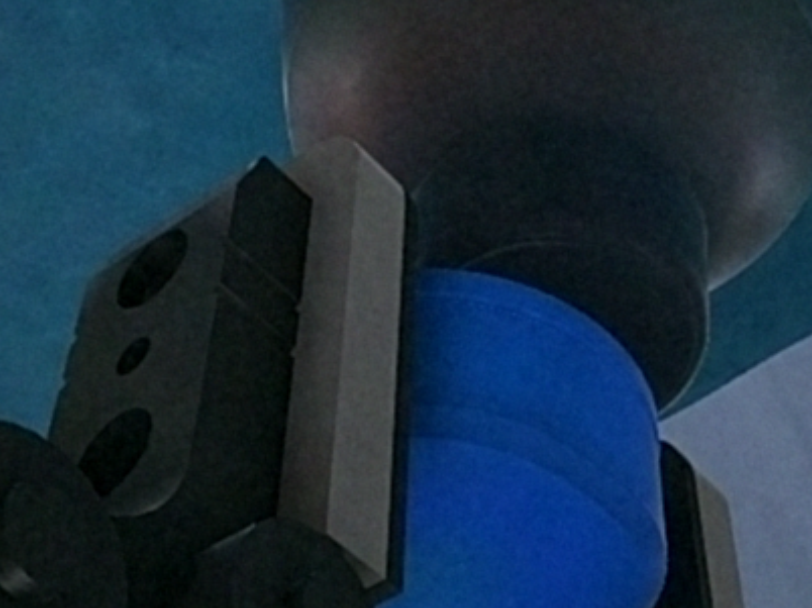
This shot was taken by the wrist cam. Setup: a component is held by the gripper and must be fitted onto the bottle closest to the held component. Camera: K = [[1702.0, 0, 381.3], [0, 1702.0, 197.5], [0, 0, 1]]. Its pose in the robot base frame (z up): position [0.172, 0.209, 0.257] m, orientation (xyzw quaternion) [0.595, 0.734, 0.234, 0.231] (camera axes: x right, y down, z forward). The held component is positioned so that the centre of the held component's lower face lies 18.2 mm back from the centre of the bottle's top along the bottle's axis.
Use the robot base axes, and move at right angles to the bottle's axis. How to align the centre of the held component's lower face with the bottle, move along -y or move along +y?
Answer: +y

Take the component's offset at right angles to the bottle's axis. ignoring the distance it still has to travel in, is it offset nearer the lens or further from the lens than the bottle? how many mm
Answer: nearer the lens, 8.8 mm

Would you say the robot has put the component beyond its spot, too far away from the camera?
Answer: No

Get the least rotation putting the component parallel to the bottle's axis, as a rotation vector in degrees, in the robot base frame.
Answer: [2, -2, 0]

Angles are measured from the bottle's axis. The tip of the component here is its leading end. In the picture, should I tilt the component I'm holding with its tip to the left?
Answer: No

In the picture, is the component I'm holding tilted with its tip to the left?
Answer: Yes

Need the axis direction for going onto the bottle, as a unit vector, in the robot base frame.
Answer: [0.00, 0.00, -1.00]

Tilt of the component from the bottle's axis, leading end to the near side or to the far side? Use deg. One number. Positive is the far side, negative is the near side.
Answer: -3

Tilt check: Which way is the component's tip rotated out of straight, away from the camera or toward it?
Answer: The tip is rotated 3° toward the camera.

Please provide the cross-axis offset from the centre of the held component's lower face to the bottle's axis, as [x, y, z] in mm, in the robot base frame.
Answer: [6.5, 11.0, 0.0]

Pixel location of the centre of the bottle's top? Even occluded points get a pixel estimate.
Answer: x=553, y=347

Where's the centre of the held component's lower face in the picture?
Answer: x=440, y=423

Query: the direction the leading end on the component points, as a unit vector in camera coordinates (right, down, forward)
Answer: [0.03, -0.66, 0.75]

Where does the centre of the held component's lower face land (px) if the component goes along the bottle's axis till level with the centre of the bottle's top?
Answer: x=447, y=270

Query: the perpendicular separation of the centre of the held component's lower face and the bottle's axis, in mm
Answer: 12.8 mm
